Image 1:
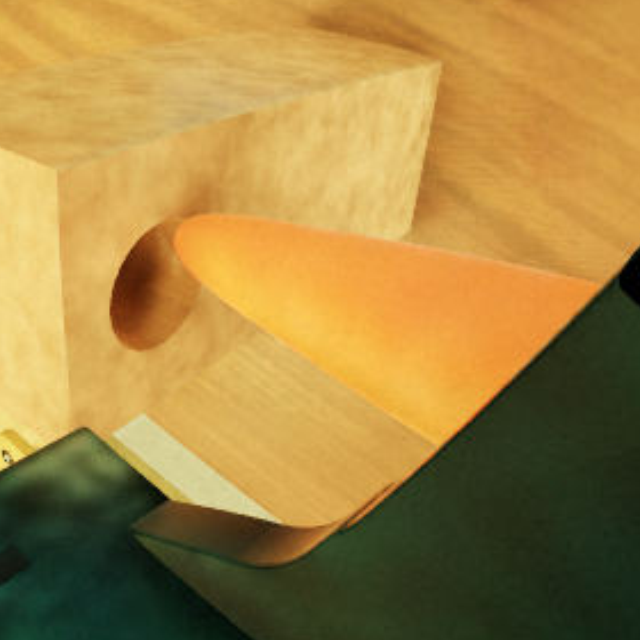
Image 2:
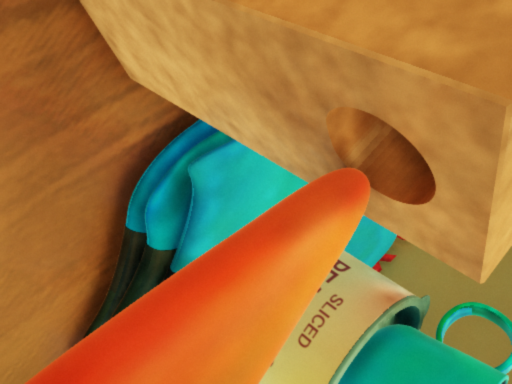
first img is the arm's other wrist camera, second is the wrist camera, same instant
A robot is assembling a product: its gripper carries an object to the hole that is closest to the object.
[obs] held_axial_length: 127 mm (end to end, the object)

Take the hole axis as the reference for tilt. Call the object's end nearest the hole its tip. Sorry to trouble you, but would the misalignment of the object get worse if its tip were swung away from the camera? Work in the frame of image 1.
No
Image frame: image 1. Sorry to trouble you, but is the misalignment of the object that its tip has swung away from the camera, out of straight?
No
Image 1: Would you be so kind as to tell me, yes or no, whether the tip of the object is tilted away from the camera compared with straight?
No
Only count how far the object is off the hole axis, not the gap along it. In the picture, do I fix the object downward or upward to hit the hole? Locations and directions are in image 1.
Fix it downward in the picture.
